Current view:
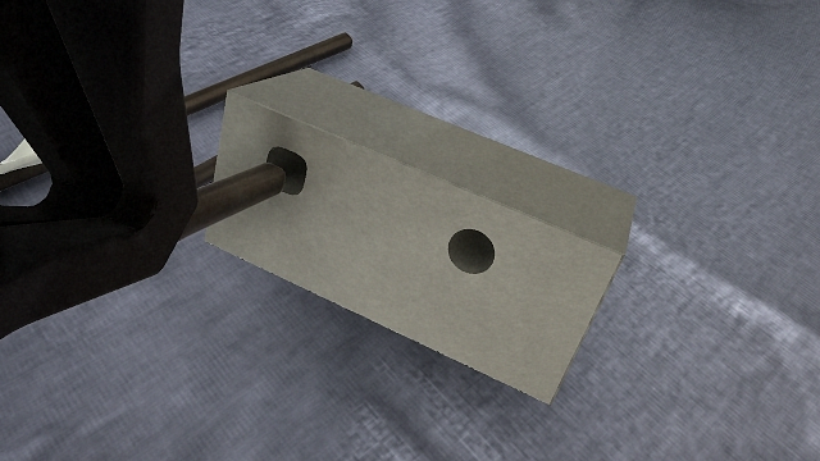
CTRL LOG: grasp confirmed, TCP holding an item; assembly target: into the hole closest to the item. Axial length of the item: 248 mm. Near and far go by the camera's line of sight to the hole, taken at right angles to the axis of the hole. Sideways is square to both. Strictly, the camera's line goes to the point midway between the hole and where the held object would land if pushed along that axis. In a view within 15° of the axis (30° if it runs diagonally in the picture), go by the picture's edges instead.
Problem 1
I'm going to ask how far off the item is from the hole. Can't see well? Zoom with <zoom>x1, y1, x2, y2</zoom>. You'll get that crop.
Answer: <zoom>140, 80, 300, 240</zoom>
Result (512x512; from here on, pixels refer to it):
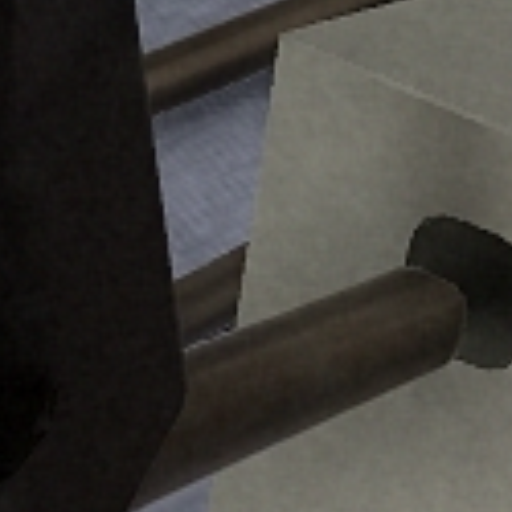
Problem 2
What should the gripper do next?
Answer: Tilt the item's rear end 2° down in the image and 3° away from the camera, pivoting on its leading end. Shift the item 0.0026 m toward the camera. Then slide it straight in.
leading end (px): (428, 313)
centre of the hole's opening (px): (466, 293)
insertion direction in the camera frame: [0.35, -0.35, 0.87]
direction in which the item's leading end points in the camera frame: [0.33, -0.29, 0.90]
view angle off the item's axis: 34°
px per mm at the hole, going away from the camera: 12.1
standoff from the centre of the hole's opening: 0.0013 m
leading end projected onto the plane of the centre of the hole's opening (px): (439, 308)
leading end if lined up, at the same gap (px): (456, 298)
